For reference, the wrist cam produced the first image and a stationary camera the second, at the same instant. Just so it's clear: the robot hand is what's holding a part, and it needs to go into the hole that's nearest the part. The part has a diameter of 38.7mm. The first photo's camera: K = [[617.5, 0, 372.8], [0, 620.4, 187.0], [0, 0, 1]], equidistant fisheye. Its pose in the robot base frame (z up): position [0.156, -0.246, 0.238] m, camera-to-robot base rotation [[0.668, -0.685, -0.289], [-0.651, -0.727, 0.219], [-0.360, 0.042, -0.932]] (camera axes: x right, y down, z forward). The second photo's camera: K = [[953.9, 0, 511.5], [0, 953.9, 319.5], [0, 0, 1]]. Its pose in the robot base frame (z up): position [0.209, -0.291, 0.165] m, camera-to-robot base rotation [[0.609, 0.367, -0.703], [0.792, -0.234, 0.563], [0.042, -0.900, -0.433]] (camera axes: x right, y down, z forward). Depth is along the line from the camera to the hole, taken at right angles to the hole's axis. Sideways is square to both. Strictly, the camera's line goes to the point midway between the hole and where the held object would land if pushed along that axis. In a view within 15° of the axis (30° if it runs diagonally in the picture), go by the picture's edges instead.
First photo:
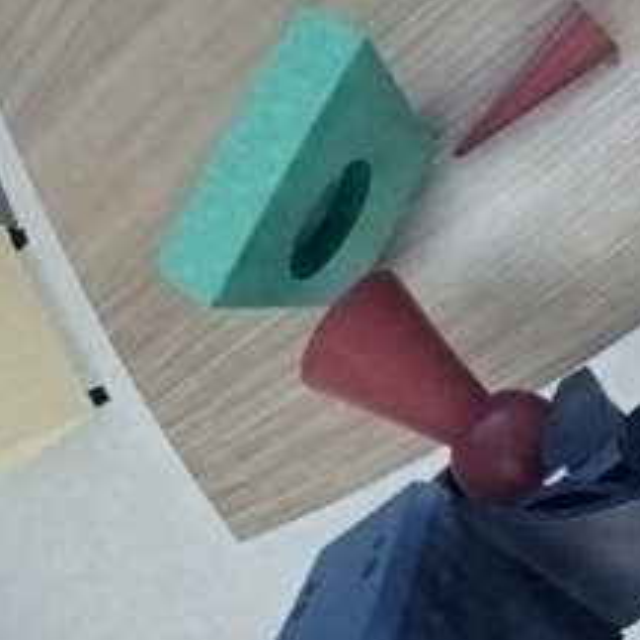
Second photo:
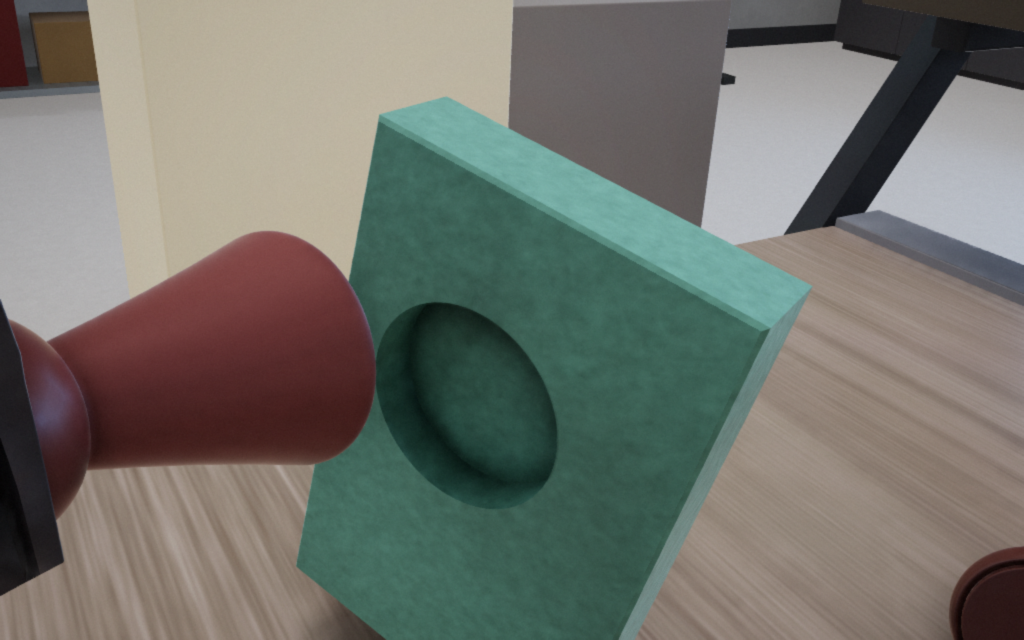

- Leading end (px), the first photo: (345, 326)
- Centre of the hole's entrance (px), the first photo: (332, 220)
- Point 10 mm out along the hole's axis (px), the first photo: (361, 237)
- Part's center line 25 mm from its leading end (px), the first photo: (420, 381)
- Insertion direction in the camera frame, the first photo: [-0.83, -0.47, 0.30]
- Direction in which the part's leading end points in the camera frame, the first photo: [-0.77, -0.48, 0.42]
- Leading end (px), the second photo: (293, 346)
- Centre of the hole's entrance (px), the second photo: (461, 408)
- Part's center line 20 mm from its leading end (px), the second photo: (192, 377)
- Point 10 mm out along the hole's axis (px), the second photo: (426, 432)
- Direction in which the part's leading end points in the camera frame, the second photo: [0.55, -0.21, 0.81]
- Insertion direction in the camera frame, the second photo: [0.55, -0.34, 0.76]
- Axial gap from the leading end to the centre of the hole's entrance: 21.4 mm
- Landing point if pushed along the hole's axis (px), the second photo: (379, 303)
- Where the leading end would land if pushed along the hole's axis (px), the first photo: (282, 284)
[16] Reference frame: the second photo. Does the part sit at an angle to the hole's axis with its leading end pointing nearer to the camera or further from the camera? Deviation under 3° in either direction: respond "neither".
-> Further
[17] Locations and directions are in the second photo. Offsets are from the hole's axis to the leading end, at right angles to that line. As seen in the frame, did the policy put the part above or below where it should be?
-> Above
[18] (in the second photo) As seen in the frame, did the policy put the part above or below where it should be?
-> Above
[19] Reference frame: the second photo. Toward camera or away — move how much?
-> 4.5 mm toward the camera.
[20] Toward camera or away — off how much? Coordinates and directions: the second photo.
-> 4.5 mm away from the camera.
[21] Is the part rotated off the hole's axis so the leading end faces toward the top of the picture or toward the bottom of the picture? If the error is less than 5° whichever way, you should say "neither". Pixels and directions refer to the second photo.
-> Down
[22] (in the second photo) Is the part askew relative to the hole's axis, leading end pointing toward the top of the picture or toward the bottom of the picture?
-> Down
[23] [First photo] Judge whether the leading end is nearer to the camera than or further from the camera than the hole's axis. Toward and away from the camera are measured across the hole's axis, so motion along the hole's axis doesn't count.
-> Nearer
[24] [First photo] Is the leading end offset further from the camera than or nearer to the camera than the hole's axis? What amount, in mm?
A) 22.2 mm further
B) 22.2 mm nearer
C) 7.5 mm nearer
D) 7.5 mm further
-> C
